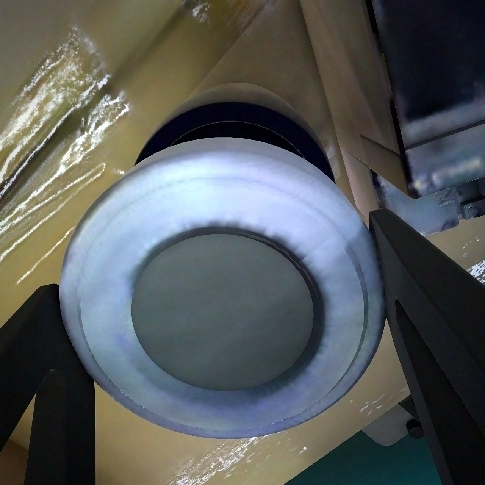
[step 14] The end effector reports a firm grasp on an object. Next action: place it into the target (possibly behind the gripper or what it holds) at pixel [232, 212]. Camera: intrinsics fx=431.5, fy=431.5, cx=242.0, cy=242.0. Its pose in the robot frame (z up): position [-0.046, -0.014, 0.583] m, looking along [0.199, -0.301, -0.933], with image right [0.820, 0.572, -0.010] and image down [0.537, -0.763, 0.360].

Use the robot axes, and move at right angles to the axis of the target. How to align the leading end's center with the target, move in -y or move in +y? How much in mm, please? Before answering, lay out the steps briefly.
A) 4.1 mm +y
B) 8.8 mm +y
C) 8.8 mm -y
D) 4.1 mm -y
Move right ≈ -0.4 mm, along [0.88, 0.48, 0.00]
Move away from the camera ≈ 4.4 mm, along [0.48, -0.88, 0.00]
y: -0.4 × 0.48 + 4.4 × -0.88 = -4.1 mm
Answer: D
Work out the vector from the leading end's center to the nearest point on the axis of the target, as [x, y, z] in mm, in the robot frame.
[1.7, -4.1, 0.0]
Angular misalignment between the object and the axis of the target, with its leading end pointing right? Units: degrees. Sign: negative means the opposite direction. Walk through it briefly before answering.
Leading end at (226, 281)
10 mm back along its center line: (223, 306)
If it were straight, that would be at (224, 305)
The difference has a component of 0.6 px left
At about 5.28 px/mm, that's 0.6 / 5.28 = 0.1 mm
Its back end leans asin(0.1 / 10) = 1° that way, so its leading end points right
Answer: 1
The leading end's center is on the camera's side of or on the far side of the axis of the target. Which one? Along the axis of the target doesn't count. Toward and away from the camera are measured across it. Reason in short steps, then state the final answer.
Leading end at (226, 281), target at (232, 212)
Gap along the axis ≈ 63.6 mm
Pushed straight in, it lands at (234, 200)
Its miss has a component of 12.2 px towards the camera
Scale that way ≈ 2.75 px/mm
Offset = 12.2 / 2.75 = 4.4 mm
Answer: Camera's side
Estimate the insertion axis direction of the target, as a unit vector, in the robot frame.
[0.00, 0.00, -1.00]
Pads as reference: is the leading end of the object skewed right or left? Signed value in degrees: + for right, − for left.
0
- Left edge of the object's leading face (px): (84, 266)
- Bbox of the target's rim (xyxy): [145, 122, 320, 290]
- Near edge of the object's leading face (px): (241, 138)
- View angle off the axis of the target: 17 degrees
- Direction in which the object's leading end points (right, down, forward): [0.02, -0.38, 0.92]
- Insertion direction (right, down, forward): [0.01, -0.36, 0.93]
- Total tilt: 1 degree
